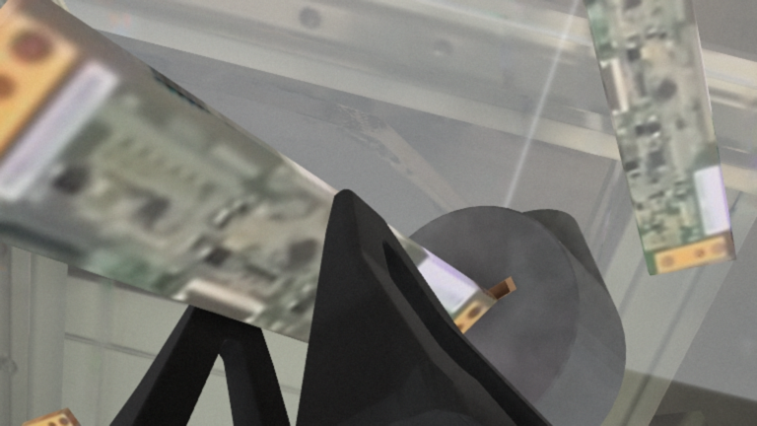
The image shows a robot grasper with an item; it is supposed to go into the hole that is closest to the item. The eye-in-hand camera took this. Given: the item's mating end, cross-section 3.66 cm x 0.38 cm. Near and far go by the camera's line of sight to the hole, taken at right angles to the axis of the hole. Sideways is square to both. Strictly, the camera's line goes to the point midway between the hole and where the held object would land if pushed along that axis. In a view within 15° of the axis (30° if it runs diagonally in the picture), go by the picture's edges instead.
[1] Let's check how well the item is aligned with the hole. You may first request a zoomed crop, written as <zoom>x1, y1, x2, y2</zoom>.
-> <zoom>150, 6, 570, 426</zoom>
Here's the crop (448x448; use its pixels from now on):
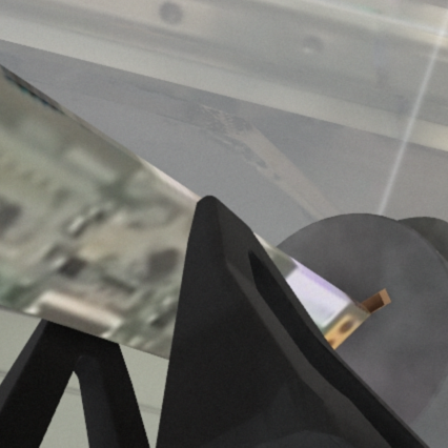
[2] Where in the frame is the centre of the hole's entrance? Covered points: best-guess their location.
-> (330, 329)
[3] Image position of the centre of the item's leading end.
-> (324, 352)
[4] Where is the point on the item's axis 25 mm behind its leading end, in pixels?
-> (282, 331)
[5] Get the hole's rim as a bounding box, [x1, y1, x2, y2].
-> [278, 292, 384, 365]
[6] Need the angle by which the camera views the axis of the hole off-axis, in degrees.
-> 34
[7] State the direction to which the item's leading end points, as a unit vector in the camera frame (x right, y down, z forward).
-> [0.54, 0.36, 0.76]
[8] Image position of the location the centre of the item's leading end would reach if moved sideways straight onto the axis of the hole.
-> (327, 328)
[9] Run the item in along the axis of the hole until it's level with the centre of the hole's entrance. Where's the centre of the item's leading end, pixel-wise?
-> (326, 353)
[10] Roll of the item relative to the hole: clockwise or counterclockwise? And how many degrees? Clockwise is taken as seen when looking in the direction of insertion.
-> 15° counterclockwise
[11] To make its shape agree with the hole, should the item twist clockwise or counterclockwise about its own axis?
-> Clockwise
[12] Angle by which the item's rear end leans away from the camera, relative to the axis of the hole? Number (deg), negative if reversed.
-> -4
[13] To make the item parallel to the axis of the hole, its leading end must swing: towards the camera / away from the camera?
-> Towards
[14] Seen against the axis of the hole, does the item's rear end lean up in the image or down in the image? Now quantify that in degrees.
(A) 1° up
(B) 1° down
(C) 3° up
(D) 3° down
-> D
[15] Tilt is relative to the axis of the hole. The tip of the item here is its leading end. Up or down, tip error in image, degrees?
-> Up 3°
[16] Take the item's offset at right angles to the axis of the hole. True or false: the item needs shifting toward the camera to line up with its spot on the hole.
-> False
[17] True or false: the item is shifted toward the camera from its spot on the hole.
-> True
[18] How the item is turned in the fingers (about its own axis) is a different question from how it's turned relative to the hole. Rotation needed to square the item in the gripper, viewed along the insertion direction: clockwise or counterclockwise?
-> Clockwise
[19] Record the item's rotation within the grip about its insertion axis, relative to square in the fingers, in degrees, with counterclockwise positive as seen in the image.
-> +16°
